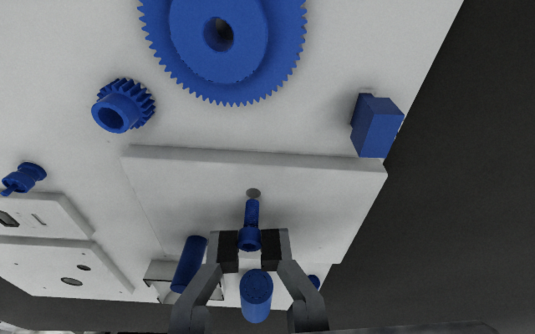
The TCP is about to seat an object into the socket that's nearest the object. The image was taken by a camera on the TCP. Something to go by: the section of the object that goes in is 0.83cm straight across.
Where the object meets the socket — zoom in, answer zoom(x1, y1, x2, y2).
zoom(210, 180, 310, 280)
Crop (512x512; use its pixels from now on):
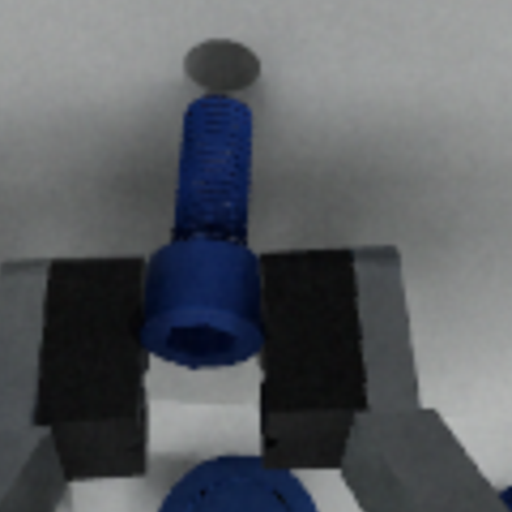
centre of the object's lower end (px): (218, 113)
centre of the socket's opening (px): (222, 66)
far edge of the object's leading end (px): (216, 134)
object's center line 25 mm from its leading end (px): (203, 309)
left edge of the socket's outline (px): (184, 62)
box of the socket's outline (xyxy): [184, 40, 259, 92]
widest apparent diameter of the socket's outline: 75 px
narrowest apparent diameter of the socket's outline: 52 px
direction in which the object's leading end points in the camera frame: [0.01, -0.70, 0.72]
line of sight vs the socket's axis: 47°
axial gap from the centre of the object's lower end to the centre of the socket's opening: 3.5 mm
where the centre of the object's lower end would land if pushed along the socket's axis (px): (221, 91)
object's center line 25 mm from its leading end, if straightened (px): (197, 300)
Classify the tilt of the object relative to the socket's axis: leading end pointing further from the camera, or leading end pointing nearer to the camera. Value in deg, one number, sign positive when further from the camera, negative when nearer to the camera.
-4
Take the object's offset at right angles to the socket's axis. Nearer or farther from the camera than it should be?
farther
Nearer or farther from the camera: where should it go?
nearer
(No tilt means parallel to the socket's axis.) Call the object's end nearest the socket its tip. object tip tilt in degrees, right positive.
-2
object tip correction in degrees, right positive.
2
